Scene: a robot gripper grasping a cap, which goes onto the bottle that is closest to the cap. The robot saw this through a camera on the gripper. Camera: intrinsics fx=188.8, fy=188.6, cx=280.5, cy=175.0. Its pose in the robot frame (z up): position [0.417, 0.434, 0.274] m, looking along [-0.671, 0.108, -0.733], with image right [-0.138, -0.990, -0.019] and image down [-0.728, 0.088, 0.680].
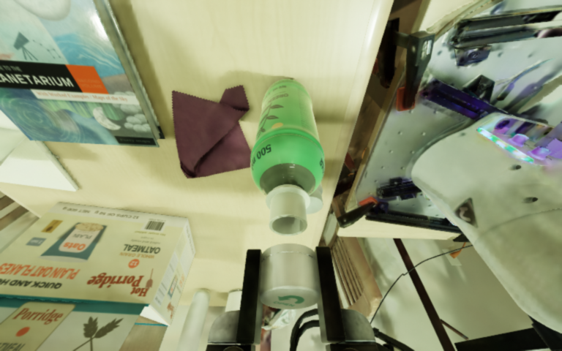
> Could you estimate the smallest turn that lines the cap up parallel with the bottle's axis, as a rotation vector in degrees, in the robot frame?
[-1, -3, 0]
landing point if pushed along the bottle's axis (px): [288, 224]
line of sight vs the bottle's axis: 58 deg
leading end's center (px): [288, 257]
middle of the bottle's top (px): [288, 226]
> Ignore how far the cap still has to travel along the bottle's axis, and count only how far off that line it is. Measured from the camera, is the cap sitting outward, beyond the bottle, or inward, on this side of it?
Inward
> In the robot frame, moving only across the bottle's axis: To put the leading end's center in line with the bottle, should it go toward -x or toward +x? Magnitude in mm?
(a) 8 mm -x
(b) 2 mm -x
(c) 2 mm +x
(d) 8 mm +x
b
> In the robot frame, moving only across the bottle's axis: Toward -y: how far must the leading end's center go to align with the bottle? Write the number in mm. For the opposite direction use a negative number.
-1
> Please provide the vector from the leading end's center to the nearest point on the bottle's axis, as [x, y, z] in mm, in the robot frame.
[-2.3, 0.5, 0.0]
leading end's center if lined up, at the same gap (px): [288, 259]
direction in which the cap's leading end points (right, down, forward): [0.00, -0.63, 0.77]
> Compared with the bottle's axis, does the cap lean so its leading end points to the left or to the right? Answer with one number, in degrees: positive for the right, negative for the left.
-1
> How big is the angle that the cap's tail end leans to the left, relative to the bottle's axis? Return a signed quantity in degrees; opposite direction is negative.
-1
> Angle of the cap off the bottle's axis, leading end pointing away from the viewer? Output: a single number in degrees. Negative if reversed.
3
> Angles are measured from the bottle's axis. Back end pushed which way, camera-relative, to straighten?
Away from the camera.
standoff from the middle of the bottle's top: 22 mm
